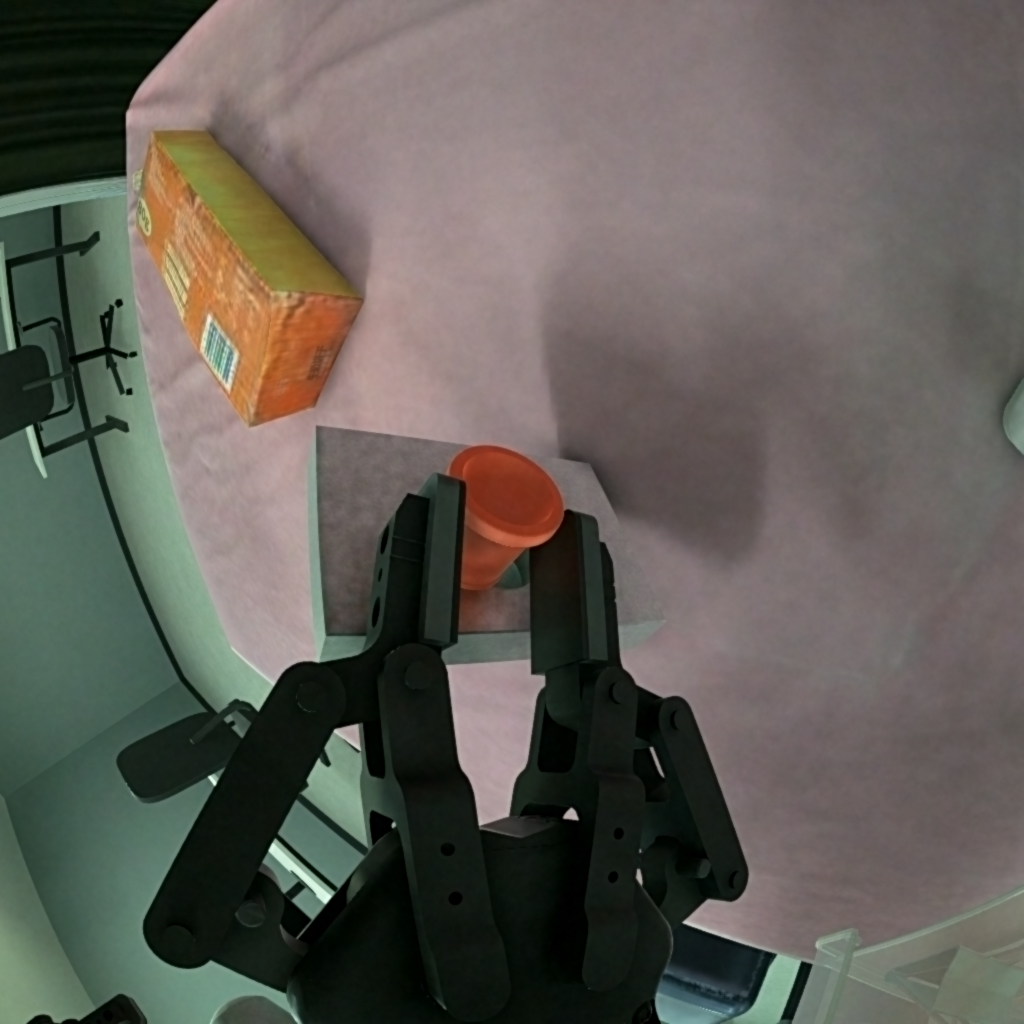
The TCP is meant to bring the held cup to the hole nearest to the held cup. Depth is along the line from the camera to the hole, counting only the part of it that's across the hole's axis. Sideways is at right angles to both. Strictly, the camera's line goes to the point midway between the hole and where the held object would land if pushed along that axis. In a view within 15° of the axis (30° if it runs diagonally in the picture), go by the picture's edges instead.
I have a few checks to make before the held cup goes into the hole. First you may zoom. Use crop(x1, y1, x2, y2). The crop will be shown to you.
crop(350, 410, 610, 670)
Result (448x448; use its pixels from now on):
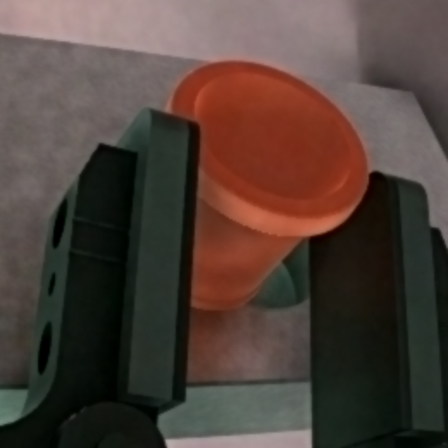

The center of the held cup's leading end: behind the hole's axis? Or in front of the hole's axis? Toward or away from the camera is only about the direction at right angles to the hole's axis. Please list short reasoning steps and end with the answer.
Leading end at (201, 256), hole at (253, 242)
Gap along the axis ≈ 1.9 mm
Pushed straight in, it lands at (197, 263)
Its miss has a component of 47.3 px toward the viewer
Scale that way ≈ 4.29 px/mm
Offset = 47.3 / 4.29 = 11.0 mm
Answer: in front
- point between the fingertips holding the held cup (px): (261, 215)
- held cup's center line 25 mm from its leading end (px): (262, 154)
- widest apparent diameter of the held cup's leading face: 131 px
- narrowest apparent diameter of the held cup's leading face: 96 px
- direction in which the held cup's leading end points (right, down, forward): [-0.40, 0.64, 0.65]
